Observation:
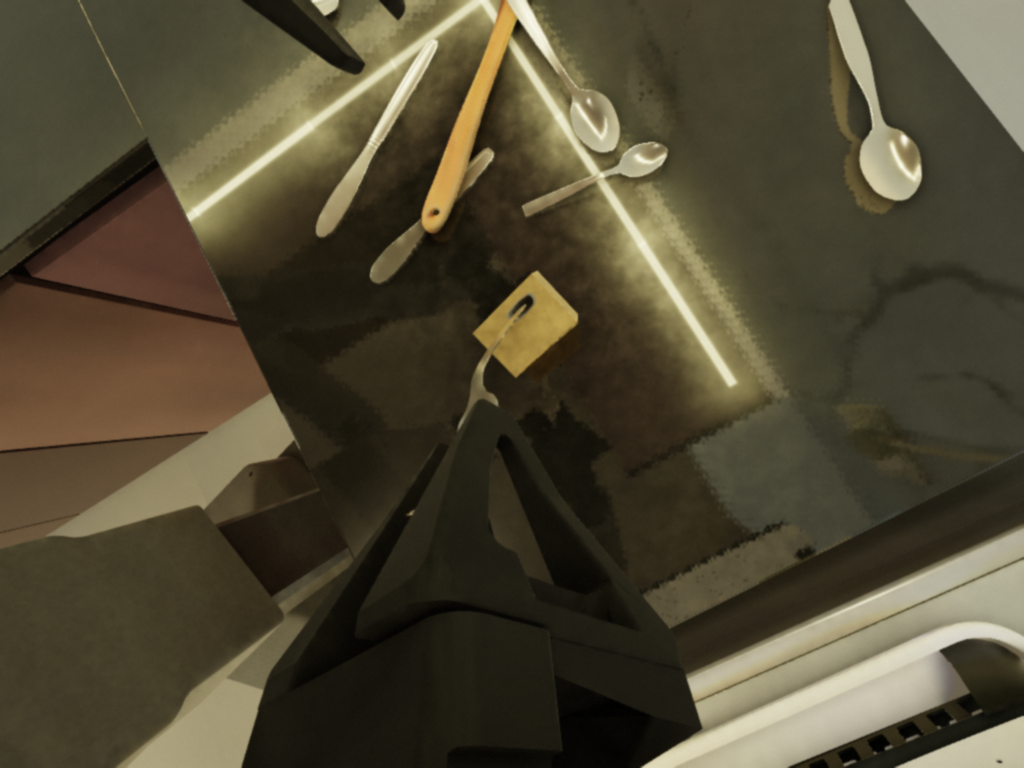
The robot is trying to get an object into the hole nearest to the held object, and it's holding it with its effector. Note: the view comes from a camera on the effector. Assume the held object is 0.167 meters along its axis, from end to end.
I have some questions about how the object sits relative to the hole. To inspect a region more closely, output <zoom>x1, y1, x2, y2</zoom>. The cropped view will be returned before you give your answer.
<zoom>470, 260, 570, 360</zoom>
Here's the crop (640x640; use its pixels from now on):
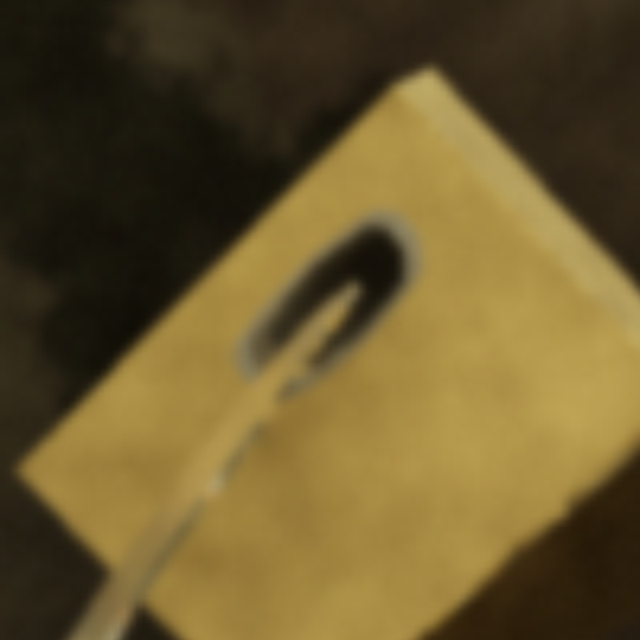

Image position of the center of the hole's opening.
(329, 306)

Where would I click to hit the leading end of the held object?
(326, 311)

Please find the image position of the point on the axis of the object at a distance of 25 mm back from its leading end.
(279, 394)

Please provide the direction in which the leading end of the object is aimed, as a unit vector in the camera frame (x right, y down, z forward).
[0.18, -0.45, 0.87]

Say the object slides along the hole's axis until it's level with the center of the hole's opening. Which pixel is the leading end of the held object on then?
(328, 309)

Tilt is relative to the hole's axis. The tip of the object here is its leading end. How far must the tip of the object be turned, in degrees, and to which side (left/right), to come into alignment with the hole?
2 degrees, left

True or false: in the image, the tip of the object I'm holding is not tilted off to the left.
True

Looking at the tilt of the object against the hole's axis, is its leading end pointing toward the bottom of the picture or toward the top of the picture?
up

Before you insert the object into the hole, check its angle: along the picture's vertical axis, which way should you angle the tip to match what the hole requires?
Down

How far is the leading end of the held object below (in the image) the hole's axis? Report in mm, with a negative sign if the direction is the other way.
0.3

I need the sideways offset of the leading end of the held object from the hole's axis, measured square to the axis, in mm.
0.3
